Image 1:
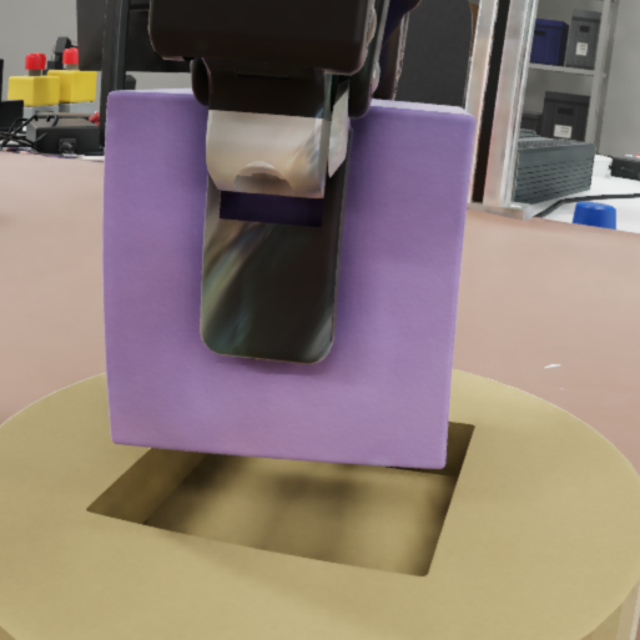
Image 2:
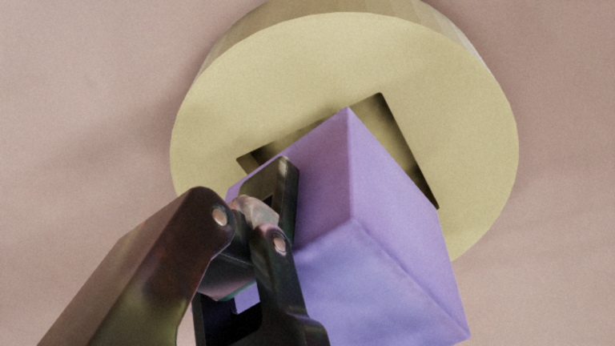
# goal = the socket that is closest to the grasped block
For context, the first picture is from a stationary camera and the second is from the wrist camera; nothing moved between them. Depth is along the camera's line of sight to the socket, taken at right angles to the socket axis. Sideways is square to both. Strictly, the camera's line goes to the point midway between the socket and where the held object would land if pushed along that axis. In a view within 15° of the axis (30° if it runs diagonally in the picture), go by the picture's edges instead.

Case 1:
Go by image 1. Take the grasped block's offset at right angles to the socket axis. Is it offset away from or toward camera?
Away

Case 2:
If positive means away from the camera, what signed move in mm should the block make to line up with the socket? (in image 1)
-4.9 mm

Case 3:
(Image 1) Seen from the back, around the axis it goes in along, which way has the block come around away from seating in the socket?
Counterclockwise
